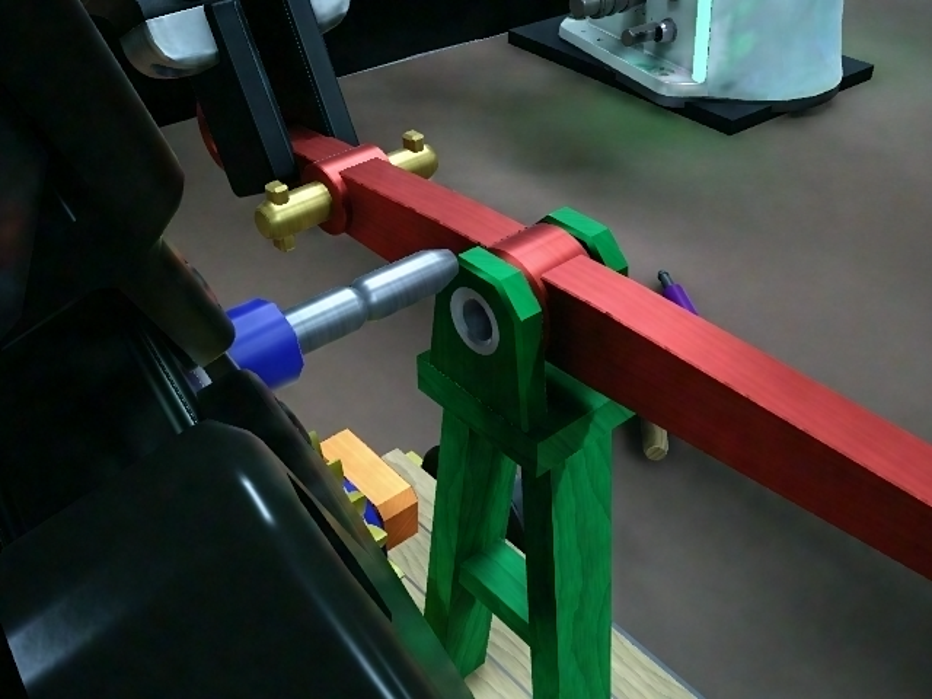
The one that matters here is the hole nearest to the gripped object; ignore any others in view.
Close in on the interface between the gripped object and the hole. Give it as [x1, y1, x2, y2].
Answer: [250, 100, 570, 420]
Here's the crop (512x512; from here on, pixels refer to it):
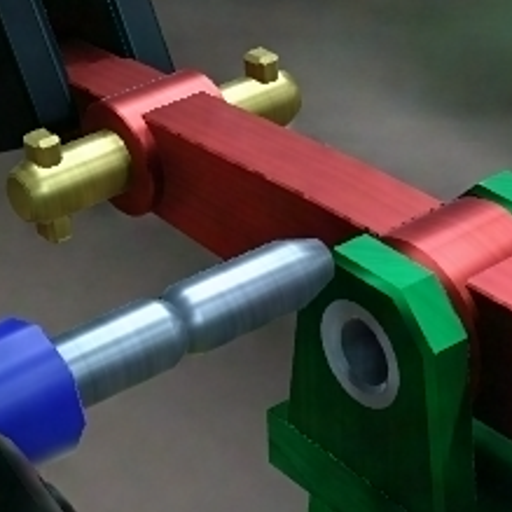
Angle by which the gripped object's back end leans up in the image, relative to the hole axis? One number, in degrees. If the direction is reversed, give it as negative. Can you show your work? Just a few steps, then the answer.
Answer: Leading end at (320, 260)
30 mm back along its center line: (59, 377)
If it were straight, that would be at (59, 380)
The difference has a component of 2.1 px up in the image
At about 11.48 px/mm, that's 2.1 / 11.48 = 0.2 mm
Its back end leans asin(0.2 / 30) = 0° that way
Final answer: 0
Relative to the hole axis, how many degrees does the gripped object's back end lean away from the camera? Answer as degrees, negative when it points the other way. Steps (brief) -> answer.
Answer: If it were straight, the gripped object would be seen about 57° from end-on
It's seen about 56° from end-on
Its back end leans 57 - 56 = 1° towards the camera, so its leading end points away from the camera
Final answer: -1
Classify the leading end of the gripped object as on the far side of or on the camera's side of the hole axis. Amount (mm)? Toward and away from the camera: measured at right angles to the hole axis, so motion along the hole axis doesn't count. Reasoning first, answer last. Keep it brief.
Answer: Leading end at (320, 260), hole at (360, 354)
Gap along the axis ≈ 3.0 mm
Pushed straight in, it lands at (342, 249)
Its miss has a component of 29.8 px towards the camera
Scale that way ≈ 5.51 px/mm
Offset = 29.8 / 5.51 = 5.4 mm
Final answer: 5.4 mm to the camera's side
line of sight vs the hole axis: 57°
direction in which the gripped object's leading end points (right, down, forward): [0.75, -0.39, 0.54]
